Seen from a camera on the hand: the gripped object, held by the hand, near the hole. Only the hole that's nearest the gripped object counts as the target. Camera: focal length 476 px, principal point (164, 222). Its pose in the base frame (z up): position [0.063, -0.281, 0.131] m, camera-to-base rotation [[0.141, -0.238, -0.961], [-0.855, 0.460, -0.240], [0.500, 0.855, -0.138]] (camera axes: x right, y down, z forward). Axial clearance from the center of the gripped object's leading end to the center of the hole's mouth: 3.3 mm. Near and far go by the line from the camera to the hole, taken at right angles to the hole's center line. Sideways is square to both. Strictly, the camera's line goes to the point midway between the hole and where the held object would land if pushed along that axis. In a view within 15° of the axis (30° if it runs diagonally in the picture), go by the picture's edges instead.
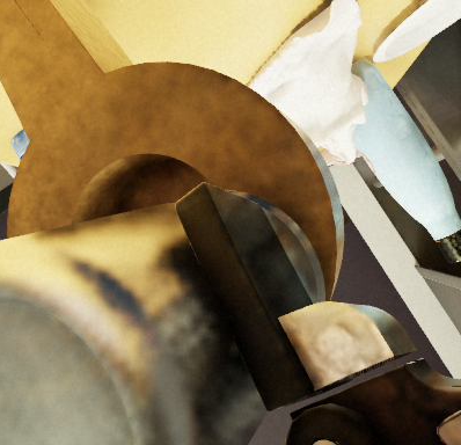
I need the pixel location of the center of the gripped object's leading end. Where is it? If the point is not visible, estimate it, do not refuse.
(223, 287)

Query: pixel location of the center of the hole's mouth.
(146, 245)

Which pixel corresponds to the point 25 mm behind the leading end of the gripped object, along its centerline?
(188, 311)

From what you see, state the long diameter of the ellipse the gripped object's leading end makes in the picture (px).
200

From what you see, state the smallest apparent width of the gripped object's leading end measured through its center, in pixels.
179

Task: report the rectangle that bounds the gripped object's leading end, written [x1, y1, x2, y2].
[138, 189, 325, 382]

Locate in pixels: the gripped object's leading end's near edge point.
(314, 249)

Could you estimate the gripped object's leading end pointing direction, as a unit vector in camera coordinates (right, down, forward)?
[0.45, -0.11, 0.88]

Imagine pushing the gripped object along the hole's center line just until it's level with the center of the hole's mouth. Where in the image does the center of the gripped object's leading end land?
(226, 285)

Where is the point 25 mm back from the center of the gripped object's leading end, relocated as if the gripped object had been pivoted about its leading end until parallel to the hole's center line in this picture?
(194, 308)

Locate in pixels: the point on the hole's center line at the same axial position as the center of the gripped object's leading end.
(142, 247)

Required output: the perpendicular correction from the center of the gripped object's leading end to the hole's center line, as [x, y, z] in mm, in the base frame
[-9.7, 13.1, -23.2]

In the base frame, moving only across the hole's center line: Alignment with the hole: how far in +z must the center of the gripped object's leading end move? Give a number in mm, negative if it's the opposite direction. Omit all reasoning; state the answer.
-23.2

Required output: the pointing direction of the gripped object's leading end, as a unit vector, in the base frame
[-0.76, -0.65, 0.01]

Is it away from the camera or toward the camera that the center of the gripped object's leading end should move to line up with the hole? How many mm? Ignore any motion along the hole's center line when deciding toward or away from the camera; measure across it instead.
18.6 mm away

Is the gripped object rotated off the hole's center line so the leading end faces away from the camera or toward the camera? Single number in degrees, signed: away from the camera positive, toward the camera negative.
-4

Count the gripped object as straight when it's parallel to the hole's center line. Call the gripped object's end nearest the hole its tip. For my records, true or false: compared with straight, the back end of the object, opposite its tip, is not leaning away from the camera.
False

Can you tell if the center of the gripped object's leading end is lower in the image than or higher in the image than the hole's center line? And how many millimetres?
21.4 mm lower

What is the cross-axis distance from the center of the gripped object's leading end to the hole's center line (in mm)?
28.3
